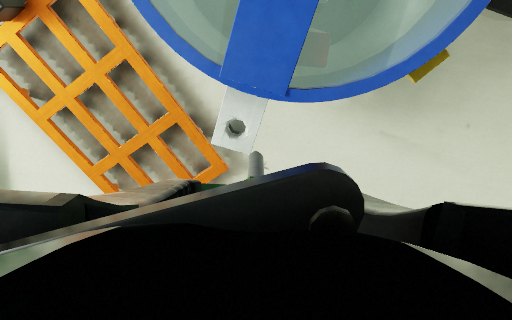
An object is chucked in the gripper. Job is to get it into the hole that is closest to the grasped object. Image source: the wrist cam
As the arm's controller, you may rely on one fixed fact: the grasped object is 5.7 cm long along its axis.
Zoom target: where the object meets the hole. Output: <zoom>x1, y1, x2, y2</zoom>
<zoom>180, 90, 290, 200</zoom>
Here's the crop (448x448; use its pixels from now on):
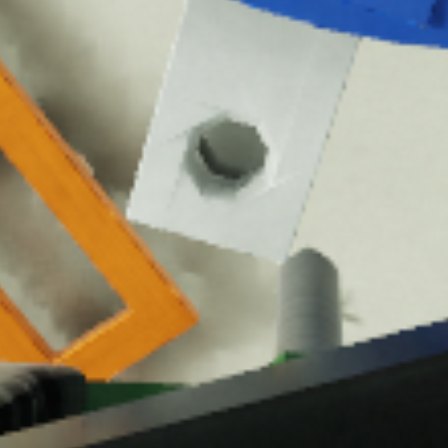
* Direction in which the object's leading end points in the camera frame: [0.00, -0.48, 0.88]
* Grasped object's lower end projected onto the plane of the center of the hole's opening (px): [308, 208]
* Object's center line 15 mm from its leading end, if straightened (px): [308, 321]
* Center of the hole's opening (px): [232, 158]
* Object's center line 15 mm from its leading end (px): [308, 333]
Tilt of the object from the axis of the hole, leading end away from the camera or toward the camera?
Toward
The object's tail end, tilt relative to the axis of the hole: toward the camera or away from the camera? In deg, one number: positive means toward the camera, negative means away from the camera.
-4.7
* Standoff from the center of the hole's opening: 13.0 mm
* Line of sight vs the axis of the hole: 18.8 degrees
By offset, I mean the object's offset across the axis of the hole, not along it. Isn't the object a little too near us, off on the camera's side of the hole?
No
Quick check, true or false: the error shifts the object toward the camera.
False
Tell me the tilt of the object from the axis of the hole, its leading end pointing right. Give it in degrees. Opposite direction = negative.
-0.4
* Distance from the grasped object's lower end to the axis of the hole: 9.8 mm
